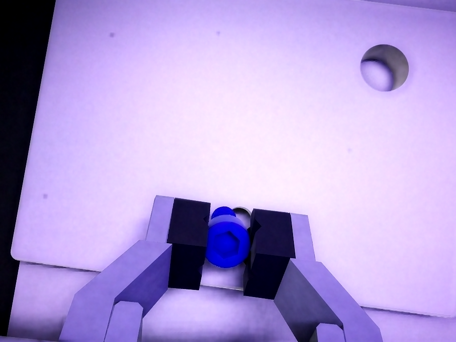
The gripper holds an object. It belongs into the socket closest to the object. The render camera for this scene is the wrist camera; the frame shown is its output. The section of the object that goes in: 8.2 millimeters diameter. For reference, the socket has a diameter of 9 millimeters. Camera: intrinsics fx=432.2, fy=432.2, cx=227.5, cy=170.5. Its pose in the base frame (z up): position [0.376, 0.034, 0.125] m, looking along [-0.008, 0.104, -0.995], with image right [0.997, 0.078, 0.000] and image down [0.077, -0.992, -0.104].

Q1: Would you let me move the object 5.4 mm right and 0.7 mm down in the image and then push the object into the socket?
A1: Not yet. Swing the object's tail end 2° left and 14° up in the image, pivoting on its leading end. Then make that move, and guide it straight in.
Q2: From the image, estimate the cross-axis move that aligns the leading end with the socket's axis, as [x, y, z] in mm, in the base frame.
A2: [5.4, -0.3, 0.0]
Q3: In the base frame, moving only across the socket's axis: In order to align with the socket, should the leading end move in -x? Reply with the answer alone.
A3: No
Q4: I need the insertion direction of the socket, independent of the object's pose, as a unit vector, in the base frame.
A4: [0.00, 0.00, -1.00]
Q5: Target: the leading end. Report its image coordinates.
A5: [223, 218]
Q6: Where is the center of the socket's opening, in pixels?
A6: [239, 220]
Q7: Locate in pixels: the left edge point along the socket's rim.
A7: [226, 220]
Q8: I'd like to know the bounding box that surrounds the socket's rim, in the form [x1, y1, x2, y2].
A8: [226, 207, 253, 233]
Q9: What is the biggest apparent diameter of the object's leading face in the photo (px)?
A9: 25 px
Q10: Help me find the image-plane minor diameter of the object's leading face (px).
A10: 24 px
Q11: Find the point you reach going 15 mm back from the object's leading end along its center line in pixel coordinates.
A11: [225, 230]
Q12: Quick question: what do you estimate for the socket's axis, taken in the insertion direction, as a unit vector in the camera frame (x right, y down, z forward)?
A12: [0.00, 0.10, 0.99]
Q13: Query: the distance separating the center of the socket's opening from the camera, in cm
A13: 14.6 cm
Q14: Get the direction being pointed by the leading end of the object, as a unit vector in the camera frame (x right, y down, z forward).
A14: [-0.04, -0.13, 0.99]
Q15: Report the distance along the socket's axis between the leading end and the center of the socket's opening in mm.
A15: Hard to tell when looking along the axis: about 0 to 12 mm. A side view would help.
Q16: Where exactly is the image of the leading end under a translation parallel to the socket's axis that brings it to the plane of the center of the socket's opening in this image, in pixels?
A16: [223, 218]
